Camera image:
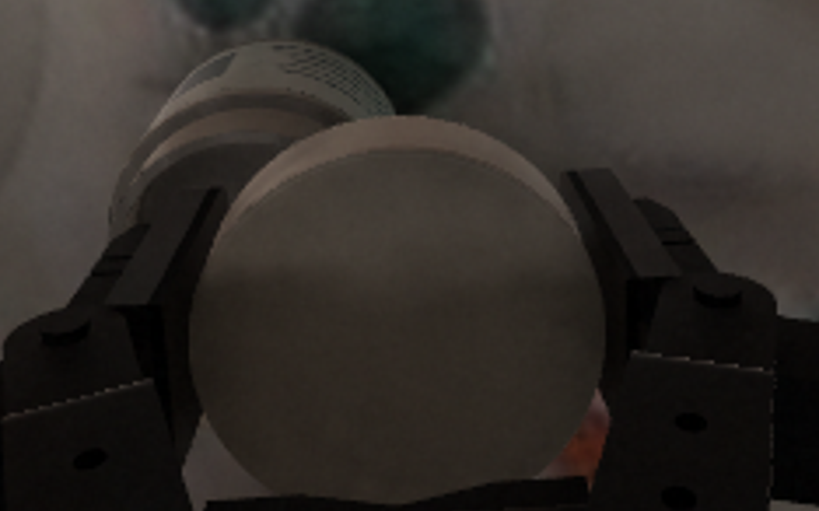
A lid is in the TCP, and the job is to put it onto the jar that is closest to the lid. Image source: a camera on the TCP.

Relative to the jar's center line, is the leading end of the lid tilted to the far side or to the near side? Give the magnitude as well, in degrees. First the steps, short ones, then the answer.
If it were straight, the lid would be seen about 28° from end-on
It's seen about 28° from end-on
Its back end leans 28 - 28 = 0°
So: 0 deg
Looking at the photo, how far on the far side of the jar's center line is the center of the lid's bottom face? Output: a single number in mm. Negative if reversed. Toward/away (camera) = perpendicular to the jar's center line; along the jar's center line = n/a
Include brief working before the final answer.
Leading end at x=399, y=298, jar at x=248, y=265
Gap along the axis ≈ 19.5 mm
Pushed straight on, it lands at x=398, y=235
Its miss has a component of 48.8 px to the near side
Scale that way ≈ 6.18 px/mm
Offset = 48.8 / 6.18 = 7.9 mm
So: -7.9
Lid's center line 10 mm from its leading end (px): x=399, y=337
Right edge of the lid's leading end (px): x=585, y=321
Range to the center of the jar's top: 16.5 cm
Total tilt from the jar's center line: 0 deg
